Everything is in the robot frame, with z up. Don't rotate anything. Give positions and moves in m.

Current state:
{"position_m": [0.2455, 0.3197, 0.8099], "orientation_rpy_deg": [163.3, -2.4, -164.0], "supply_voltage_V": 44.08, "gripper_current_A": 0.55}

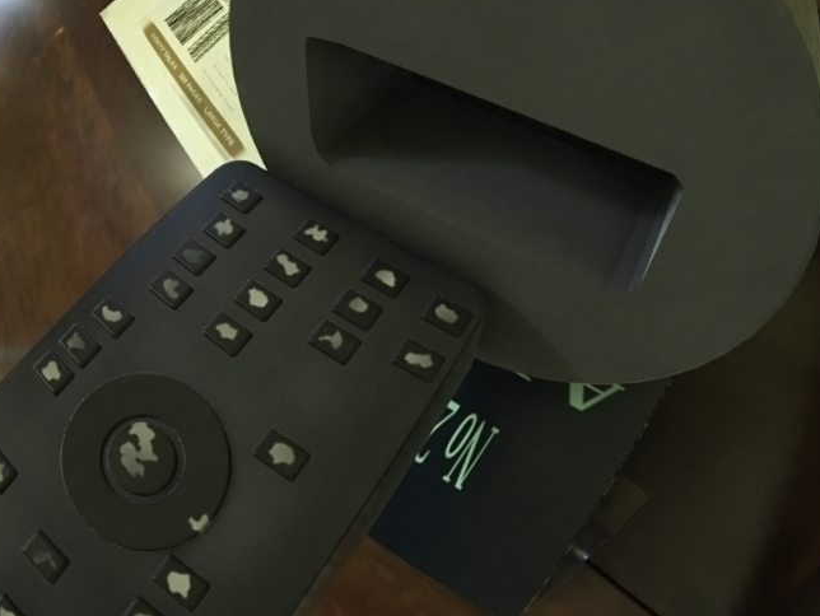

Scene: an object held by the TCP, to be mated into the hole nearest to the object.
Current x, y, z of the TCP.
[0.2455, 0.3197, 0.8099]
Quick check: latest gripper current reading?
0.55 A
